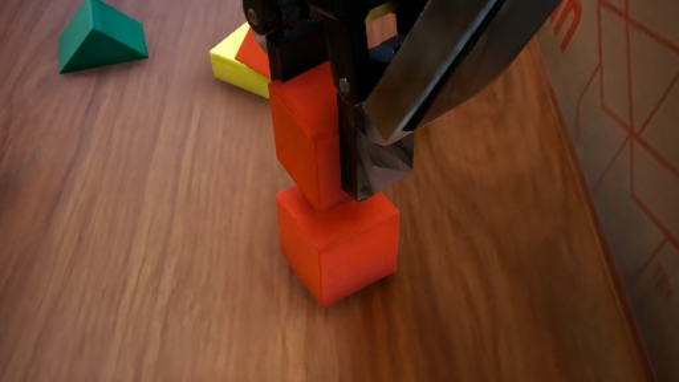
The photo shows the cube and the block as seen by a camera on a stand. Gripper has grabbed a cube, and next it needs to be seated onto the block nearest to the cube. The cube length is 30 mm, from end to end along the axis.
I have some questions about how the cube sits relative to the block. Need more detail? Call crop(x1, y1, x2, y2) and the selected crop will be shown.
crop(220, 80, 450, 310)
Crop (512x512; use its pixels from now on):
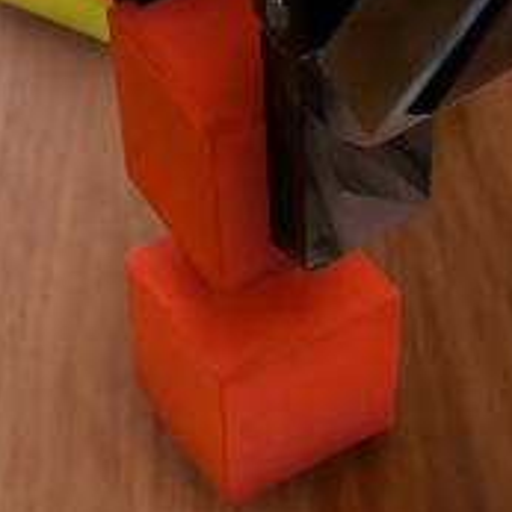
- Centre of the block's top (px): (259, 272)
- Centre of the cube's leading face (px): (262, 198)
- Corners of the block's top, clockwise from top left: (119, 253), (293, 177), (403, 293), (220, 380)
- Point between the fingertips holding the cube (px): (272, 163)
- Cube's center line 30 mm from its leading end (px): (253, 29)
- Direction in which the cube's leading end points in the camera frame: [0.04, 0.70, 0.71]
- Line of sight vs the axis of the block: 44°
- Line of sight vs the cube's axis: 46°

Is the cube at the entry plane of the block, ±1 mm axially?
No
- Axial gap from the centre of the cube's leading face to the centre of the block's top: 10.9 mm
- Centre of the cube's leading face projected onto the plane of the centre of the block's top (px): (264, 253)
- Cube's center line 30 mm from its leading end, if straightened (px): (256, 28)
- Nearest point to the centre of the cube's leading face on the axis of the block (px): (256, 218)

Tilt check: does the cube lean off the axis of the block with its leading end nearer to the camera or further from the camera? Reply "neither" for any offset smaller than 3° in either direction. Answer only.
neither

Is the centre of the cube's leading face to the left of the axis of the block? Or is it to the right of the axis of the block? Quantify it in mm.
Right, 1.0 mm

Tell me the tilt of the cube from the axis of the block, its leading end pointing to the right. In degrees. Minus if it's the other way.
+1

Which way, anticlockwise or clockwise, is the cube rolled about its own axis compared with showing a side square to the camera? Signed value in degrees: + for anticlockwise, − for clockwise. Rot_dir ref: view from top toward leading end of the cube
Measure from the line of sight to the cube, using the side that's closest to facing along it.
+27

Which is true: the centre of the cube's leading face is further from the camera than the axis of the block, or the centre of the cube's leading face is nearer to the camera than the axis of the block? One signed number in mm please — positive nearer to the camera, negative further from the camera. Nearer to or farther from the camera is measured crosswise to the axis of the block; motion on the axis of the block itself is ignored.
-4.0

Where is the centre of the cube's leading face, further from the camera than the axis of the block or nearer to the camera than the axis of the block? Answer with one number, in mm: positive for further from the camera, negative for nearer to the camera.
+4.0

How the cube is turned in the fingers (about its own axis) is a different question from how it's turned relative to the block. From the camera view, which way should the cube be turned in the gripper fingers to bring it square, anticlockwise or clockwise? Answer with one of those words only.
anticlockwise

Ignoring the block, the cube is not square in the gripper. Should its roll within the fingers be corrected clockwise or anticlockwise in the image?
Anticlockwise

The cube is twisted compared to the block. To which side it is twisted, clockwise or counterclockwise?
Clockwise

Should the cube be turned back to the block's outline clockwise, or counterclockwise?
counterclockwise
